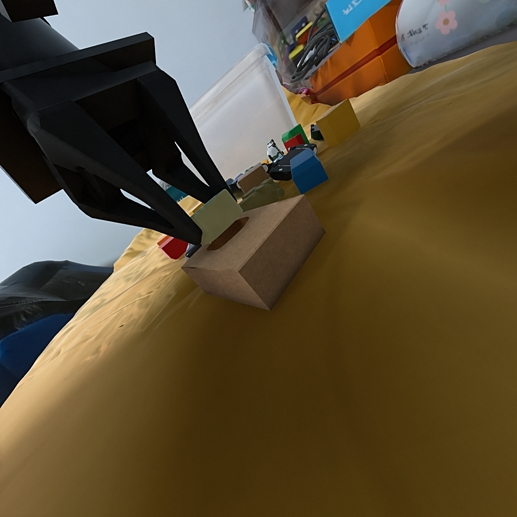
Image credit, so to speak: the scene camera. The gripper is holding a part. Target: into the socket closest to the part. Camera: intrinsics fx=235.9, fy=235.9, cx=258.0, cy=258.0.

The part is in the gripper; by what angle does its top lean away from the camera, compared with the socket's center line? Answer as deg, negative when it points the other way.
4.5
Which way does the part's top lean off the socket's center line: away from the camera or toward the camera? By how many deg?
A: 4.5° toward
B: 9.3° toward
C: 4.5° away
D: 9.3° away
C
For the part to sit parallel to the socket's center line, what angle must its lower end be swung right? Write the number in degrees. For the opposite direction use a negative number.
-2.3
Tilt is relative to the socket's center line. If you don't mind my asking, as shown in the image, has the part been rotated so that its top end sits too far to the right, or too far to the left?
Its top end sits 2.3° too far to the left.
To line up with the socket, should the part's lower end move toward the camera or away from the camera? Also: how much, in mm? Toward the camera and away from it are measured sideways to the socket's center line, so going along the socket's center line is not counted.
Unclear from this view: somewhere between 3.0 mm toward and 7.0 mm away. I'd look again from closer, or from another side.
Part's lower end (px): (223, 227)
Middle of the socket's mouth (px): (228, 233)
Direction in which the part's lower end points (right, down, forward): [0.60, 0.72, 0.34]
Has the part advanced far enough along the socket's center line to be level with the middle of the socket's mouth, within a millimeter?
No
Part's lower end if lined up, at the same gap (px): (223, 227)
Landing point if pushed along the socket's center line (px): (227, 233)
